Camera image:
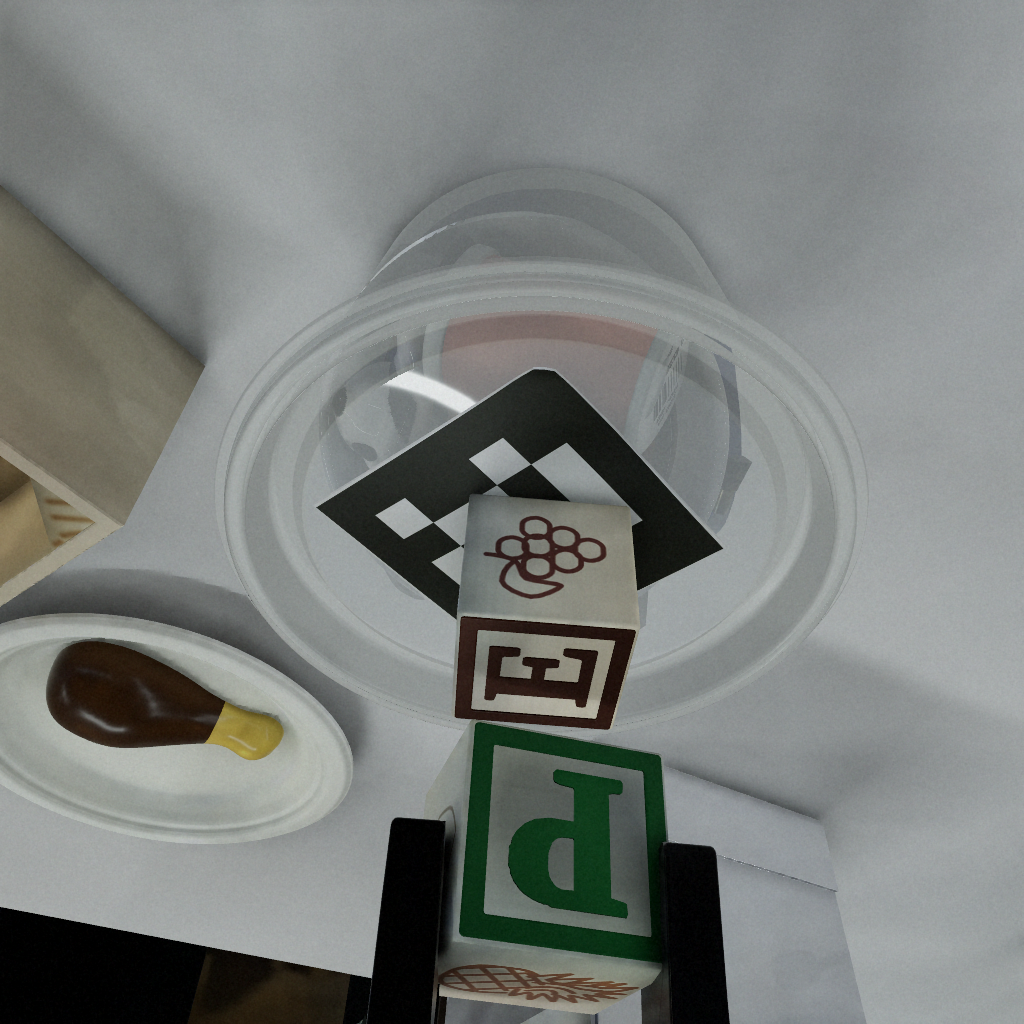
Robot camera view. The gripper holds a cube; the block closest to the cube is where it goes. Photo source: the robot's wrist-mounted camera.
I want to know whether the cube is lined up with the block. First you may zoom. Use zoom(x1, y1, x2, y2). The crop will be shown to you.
zoom(250, 490, 770, 1010)
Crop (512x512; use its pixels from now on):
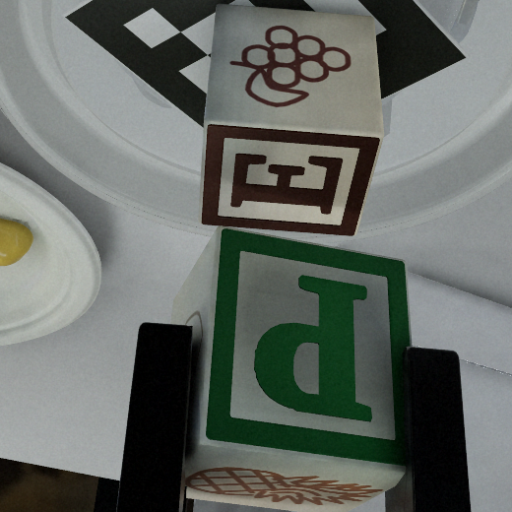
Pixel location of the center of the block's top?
[285, 184]
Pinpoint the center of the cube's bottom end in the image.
[283, 280]
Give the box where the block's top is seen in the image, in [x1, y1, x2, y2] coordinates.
[196, 121, 386, 239]
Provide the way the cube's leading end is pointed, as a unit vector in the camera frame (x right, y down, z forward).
[0.05, -0.76, 0.64]
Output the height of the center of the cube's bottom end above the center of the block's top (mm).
18 mm
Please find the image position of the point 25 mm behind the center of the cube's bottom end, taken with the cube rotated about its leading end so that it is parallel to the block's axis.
[280, 442]
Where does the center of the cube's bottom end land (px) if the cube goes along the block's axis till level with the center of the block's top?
[285, 186]
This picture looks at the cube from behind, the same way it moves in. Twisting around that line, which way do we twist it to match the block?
Counterclockwise.
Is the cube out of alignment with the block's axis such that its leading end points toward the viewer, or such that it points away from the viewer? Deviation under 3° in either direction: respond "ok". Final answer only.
Toward
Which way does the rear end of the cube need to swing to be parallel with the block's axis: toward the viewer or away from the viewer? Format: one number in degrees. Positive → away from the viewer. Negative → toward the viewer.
-7
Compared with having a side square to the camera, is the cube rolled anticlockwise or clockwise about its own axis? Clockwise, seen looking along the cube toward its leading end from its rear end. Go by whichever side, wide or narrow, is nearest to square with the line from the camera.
Clockwise
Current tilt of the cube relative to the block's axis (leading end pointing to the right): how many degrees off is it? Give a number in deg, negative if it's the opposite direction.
0
